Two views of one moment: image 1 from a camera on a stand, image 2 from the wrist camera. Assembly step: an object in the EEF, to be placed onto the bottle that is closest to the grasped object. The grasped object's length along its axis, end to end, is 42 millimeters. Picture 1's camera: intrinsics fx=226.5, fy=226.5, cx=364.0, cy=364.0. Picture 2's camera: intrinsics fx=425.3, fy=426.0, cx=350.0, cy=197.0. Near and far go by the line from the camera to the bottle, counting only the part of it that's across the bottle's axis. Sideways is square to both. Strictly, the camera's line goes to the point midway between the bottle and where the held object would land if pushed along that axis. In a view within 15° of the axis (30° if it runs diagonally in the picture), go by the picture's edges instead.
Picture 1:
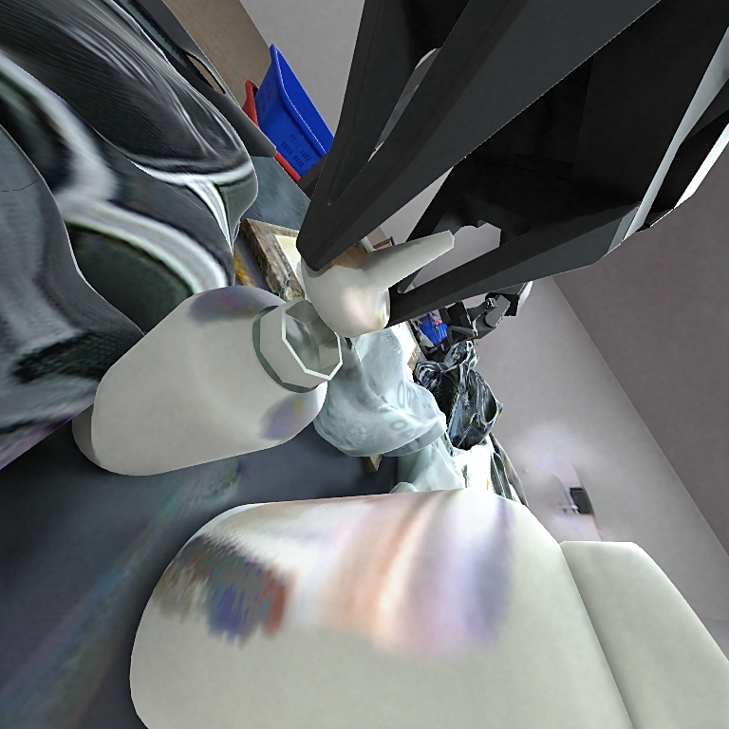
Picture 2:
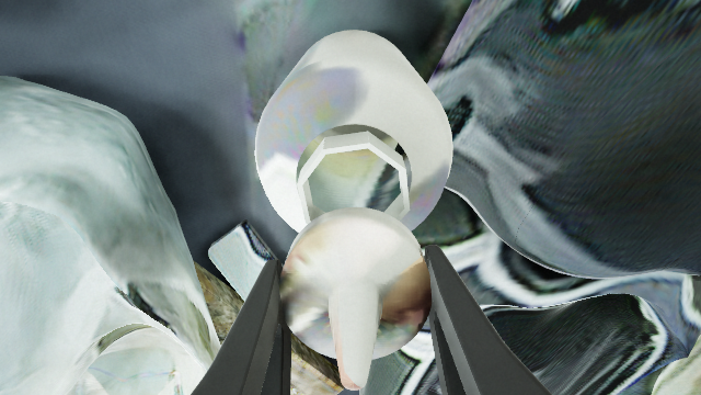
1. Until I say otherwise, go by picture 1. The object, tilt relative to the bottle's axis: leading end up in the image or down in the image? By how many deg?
up, 6.2°

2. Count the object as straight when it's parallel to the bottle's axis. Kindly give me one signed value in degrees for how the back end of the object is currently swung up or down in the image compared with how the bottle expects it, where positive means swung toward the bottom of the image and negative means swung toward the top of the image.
+6.2°

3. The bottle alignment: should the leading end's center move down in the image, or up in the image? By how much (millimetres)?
down, 11.0 mm

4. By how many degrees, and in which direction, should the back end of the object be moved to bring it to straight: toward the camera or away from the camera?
5.7°, away from the camera

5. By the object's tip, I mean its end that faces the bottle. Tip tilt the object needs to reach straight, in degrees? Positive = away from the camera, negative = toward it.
-5.7°

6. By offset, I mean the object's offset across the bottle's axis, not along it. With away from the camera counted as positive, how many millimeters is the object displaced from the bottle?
13.1 mm

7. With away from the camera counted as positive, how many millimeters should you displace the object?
-13.1 mm

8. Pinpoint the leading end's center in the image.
(337, 289)

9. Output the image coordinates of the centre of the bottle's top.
(315, 337)

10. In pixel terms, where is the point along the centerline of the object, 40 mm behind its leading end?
(448, 240)

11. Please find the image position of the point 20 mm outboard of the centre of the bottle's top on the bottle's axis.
(362, 313)

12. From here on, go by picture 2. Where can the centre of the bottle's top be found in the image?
(354, 197)

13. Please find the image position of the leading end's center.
(355, 271)

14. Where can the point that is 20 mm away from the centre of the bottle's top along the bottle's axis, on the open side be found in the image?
(355, 235)

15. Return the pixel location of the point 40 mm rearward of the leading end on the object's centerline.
(353, 376)

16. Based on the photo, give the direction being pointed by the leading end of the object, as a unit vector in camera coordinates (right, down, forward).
[0.02, -0.31, 0.95]

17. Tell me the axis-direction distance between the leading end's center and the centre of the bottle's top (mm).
10.2 mm

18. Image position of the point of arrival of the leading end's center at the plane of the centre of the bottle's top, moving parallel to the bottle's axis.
(355, 250)

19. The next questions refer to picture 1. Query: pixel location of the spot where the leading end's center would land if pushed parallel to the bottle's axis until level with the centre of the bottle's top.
(316, 301)
